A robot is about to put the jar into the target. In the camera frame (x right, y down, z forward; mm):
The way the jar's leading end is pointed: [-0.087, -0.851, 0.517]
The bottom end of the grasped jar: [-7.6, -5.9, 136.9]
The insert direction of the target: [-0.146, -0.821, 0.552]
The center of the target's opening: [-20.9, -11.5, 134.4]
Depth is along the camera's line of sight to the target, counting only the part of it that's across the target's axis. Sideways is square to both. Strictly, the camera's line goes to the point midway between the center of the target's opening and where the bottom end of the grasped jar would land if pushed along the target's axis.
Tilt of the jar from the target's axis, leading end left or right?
right

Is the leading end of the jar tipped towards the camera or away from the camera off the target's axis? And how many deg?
towards, 3°

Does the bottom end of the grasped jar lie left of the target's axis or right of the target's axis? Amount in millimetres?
right, 13 mm

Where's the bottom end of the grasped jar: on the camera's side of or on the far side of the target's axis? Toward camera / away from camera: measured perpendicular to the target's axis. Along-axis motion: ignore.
far side
